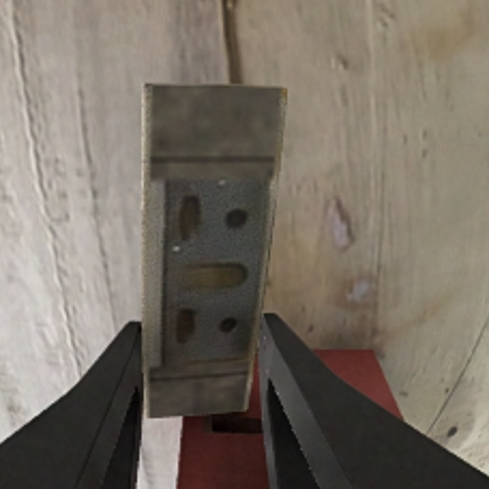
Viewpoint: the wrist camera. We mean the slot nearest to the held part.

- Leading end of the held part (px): (195, 411)
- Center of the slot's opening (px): (269, 426)
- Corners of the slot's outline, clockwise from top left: (211, 416), (323, 419), (327, 434), (211, 432)
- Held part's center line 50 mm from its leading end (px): (207, 240)
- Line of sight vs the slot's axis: 46°
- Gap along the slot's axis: 1 mm
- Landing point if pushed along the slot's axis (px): (195, 415)
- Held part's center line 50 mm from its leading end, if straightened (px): (208, 234)

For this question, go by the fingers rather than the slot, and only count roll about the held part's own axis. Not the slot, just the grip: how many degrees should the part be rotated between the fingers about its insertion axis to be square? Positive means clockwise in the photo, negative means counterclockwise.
9°

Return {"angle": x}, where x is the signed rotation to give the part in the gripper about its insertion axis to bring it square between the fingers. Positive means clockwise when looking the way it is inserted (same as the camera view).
{"angle": 9}

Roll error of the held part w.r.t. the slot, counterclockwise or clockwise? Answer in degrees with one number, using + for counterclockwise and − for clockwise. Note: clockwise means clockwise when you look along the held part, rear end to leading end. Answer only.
12

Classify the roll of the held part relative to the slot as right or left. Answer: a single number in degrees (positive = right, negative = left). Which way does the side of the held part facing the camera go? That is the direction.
12

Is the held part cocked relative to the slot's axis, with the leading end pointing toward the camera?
No

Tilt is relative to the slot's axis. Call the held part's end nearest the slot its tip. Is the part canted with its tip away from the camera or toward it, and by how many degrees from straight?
Tip away from the camera, 4°
